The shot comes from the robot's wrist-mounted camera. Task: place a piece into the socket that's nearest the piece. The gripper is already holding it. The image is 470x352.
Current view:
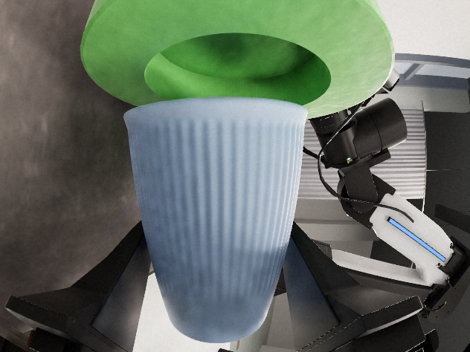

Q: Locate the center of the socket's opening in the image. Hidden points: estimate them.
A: [237, 87]
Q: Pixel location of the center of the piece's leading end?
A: [215, 114]
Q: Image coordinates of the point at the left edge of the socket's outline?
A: [149, 87]
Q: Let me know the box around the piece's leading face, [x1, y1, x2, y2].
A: [123, 95, 307, 122]
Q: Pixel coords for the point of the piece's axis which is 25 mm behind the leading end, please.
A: [216, 168]
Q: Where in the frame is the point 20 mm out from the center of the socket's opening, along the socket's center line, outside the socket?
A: [236, 127]
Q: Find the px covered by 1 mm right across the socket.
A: 2.1
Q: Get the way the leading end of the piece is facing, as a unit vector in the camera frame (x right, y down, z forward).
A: [-0.02, -1.00, -0.03]
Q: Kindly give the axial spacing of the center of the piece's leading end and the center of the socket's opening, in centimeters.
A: 1.42
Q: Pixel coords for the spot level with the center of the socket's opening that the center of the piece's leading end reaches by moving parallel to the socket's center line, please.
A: [216, 86]
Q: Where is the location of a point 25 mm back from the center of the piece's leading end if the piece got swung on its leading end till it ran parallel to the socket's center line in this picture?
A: [213, 168]
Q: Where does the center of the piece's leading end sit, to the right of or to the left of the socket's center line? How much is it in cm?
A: 1.00 cm left
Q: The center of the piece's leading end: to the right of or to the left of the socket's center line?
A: left
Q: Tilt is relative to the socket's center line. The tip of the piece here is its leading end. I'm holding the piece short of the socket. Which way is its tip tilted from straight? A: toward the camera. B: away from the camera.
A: A
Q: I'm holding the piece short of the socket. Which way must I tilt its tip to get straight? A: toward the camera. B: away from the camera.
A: B
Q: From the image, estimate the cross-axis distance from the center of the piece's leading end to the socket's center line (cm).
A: 1.01
